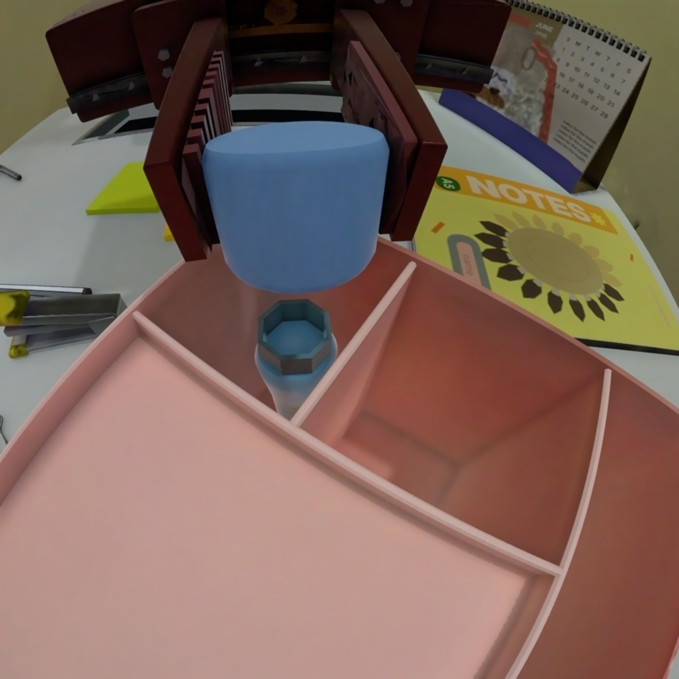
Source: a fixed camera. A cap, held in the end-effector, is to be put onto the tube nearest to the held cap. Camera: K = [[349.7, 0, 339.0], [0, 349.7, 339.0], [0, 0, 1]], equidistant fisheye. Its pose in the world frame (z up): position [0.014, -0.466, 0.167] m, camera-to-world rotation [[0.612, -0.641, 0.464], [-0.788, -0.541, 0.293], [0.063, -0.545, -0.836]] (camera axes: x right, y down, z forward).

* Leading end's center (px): (300, 253)
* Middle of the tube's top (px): (294, 327)
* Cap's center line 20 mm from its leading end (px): (294, 139)
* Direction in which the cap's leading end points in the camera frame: [-0.01, 0.72, 0.69]
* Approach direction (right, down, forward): [-0.06, 0.54, 0.84]
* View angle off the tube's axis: 35.1 degrees
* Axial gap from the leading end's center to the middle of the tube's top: 34 mm
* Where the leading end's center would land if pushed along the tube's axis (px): (303, 353)
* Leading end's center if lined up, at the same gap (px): (287, 225)
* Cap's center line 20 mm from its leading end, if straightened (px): (298, 149)

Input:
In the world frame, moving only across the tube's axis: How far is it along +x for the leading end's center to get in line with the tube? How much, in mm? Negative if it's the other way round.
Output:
+4

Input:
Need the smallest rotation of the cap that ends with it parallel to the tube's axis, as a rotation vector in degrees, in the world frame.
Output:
[10, -8, 0]

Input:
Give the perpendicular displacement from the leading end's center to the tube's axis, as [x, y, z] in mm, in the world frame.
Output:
[4.3, 7.2, 0.0]

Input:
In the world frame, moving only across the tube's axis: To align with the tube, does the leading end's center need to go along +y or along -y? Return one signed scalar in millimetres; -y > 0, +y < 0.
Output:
-7

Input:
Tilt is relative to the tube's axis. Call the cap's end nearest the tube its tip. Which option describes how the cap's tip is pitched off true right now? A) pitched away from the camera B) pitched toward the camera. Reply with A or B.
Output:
B

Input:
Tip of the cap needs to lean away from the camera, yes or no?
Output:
Yes

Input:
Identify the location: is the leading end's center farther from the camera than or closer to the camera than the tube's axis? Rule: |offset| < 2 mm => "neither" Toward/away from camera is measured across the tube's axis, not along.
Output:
Closer

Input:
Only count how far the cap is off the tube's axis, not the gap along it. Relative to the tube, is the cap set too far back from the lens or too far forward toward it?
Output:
Too far forward toward the lens, 8 mm.

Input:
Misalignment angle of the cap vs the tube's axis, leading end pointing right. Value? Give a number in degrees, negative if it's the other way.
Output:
+1.5
